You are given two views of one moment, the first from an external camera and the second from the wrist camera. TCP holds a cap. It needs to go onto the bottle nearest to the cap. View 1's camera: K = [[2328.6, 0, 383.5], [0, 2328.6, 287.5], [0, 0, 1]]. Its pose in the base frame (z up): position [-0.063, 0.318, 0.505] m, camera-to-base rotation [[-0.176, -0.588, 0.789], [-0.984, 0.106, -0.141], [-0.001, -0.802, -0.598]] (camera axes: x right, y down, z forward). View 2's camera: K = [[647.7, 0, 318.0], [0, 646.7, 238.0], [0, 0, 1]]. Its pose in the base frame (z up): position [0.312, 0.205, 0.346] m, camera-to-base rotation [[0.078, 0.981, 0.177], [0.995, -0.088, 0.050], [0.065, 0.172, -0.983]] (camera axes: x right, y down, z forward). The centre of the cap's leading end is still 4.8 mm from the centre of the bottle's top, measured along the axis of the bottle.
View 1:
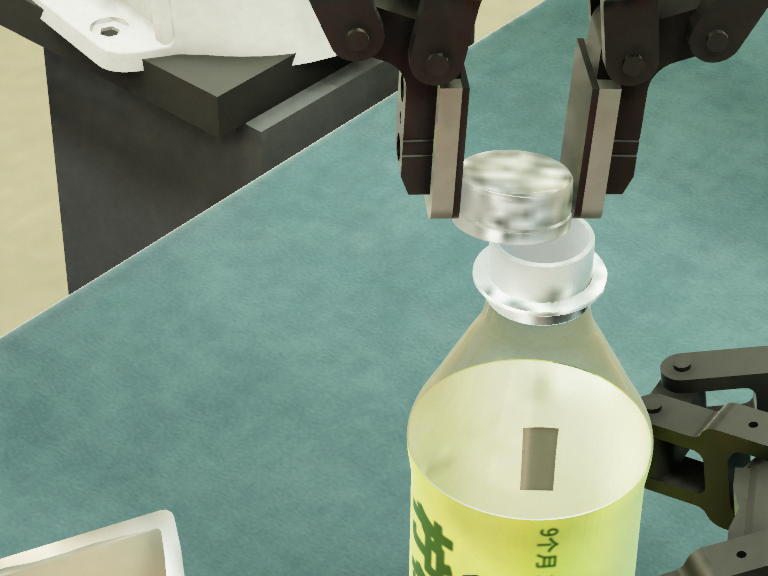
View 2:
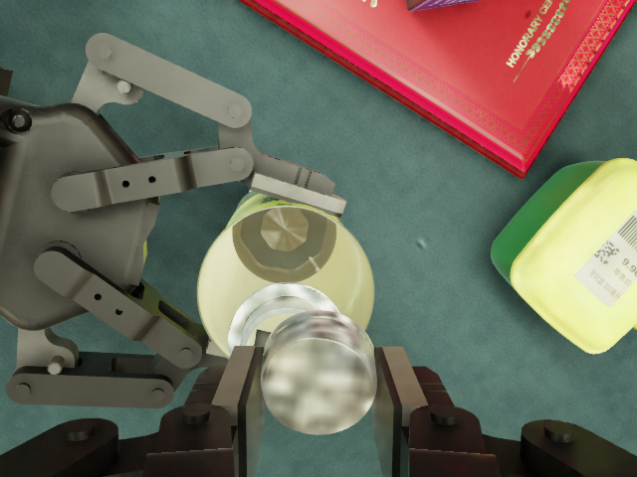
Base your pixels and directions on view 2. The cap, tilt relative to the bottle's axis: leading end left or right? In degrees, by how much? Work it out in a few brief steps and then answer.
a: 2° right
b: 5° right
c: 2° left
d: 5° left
Leading end at (318, 360)
10 mm back along its center line: (318, 382)
If it were straight, that would be at (321, 375)
The difference has a component of 3.7 px left
At about 4.29 px/mm, that's 3.7 / 4.29 = 0.9 mm
Its tail end leans asin(0.9 / 10) = 5° that way, so its leading end points right
=> b
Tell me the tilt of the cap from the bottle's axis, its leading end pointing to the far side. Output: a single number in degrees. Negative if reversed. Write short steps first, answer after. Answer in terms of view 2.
Leading end at (318, 360)
10 mm back along its center line: (318, 382)
If it were straight, that would be at (321, 375)
The difference has a component of 6.5 px to the far side
At about 4.05 px/mm, that's 6.5 / 4.05 = 1.6 mm
Its tail end leans asin(1.6 / 10) = 9° that way, so its leading end points to the near side
=> -9
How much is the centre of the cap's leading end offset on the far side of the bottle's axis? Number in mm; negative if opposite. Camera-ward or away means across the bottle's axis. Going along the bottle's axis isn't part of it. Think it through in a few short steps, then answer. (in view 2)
View 2: leading end at (318, 360), bottle at (288, 354)
View 1: leading end at (511, 219), bottle at (542, 234)
Let g be the gap along the axis, d the offset away from view 2's camera, and s the offset to the right in view 2
s ≈ 7.5 mm
In view 2 it looks 2.0 mm out along the axis: 0.34 g + 0.94 d - 0.06 s = 2.0
In view 1 it looks 3.1 mm out along the axis: 0.82 g + 0.55 d - 0.17 s = 3.1
Solving: g = 4.7 mm, d = 0.9 mm
=> 0.9
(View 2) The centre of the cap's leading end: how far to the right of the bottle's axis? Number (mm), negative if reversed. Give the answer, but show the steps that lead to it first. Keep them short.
Leading end at (318, 360), bottle at (288, 354)
Gap along the axis ≈ 4.8 mm
Pushed straight on, it lands at (317, 353)
Its miss has a component of 29.5 px right
Scale that way ≈ 3.93 px/mm
Offset = 29.5 / 3.93 = 7.5 mm
=> 7.5
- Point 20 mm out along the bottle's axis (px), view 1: (545, 163)
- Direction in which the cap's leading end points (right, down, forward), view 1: [-0.05, 0.89, 0.45]
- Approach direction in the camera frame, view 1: [0.00, 0.80, 0.60]
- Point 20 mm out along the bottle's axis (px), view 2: (289, 385)
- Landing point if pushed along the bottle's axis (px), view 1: (510, 236)
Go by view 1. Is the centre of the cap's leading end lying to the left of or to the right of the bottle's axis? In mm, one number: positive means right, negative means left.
-7.4
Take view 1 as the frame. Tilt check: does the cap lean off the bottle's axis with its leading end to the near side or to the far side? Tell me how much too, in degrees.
Near side, 10°
